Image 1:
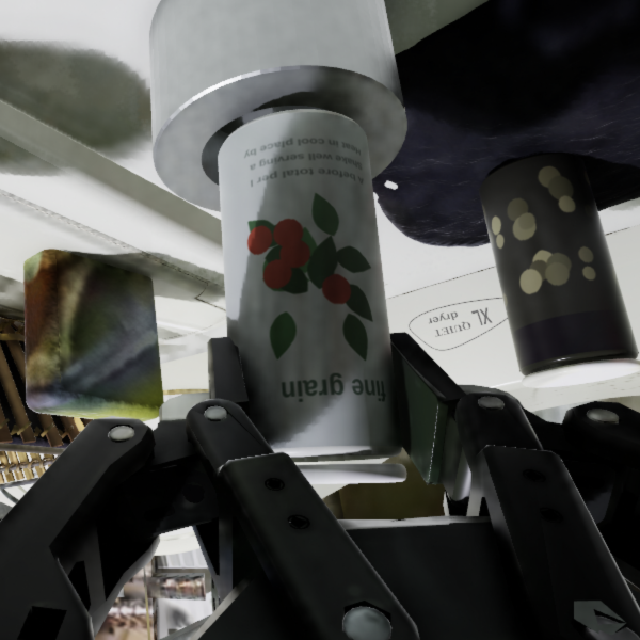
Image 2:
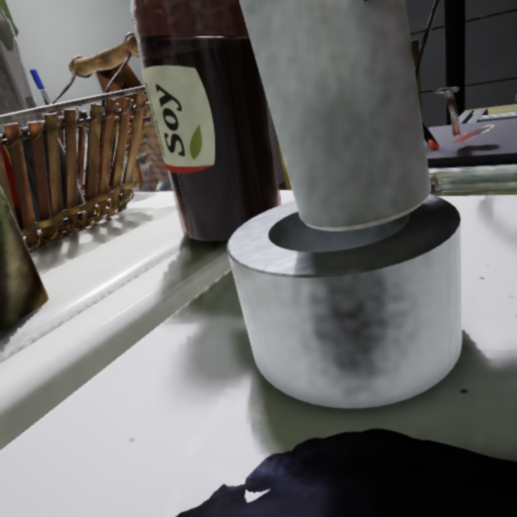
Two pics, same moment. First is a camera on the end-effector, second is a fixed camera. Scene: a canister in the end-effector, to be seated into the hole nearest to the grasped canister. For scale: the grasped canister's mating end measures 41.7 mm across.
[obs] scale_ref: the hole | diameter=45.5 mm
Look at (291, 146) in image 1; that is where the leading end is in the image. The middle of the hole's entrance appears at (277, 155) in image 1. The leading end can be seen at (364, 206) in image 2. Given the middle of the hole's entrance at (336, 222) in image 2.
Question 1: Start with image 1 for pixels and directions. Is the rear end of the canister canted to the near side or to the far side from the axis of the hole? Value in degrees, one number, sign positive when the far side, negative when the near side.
+5
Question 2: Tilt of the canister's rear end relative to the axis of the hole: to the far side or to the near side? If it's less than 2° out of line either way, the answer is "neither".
Far side
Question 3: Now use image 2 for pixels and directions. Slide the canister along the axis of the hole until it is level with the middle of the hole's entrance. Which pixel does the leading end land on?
(365, 216)
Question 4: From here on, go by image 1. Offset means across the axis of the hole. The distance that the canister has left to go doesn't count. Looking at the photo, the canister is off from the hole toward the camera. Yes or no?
Yes
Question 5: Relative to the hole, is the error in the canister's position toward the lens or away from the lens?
Toward the lens
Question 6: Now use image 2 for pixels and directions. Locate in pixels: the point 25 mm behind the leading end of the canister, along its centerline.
(347, 130)
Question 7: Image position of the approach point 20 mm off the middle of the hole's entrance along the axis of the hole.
(327, 163)
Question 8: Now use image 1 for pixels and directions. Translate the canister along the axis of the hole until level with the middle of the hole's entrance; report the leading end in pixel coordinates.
(289, 135)
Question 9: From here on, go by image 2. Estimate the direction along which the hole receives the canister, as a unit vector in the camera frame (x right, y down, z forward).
[0.20, 0.90, 0.39]
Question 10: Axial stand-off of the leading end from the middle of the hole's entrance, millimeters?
4 mm
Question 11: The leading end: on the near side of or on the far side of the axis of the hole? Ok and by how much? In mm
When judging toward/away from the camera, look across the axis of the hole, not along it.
2 mm to the far side
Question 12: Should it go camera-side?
Yes.
